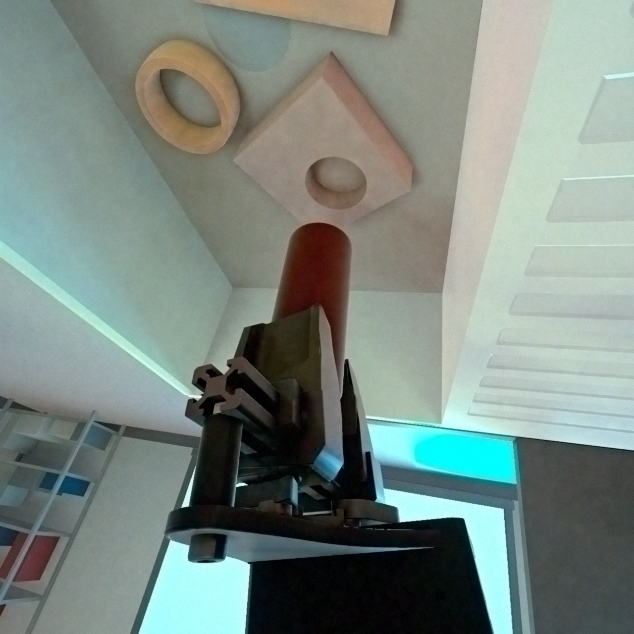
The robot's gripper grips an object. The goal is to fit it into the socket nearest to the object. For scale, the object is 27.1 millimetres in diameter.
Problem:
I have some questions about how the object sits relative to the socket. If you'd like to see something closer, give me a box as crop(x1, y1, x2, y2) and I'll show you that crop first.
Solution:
crop(230, 130, 480, 380)
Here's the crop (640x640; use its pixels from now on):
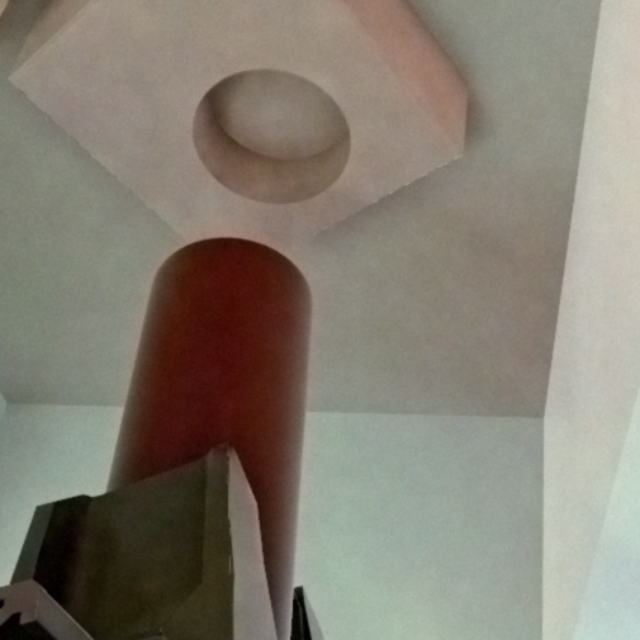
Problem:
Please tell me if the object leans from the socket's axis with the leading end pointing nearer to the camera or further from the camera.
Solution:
Further
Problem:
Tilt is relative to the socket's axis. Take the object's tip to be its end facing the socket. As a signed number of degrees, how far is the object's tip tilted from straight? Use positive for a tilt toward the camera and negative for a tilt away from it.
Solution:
-6°
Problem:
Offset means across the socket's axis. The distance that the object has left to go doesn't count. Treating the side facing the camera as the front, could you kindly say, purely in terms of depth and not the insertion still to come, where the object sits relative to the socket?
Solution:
Behind it
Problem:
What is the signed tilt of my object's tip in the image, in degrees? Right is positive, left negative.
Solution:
-4°
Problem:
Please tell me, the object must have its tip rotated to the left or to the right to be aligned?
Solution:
To the right.
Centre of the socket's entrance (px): (270, 141)
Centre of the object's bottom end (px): (232, 300)
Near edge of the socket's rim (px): (287, 71)
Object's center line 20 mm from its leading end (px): (219, 389)
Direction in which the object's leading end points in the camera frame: [0.11, -0.80, 0.59]
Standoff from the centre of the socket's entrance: 32.3 mm
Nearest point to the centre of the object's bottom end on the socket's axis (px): (238, 271)
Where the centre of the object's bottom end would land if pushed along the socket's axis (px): (263, 171)
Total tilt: 7°
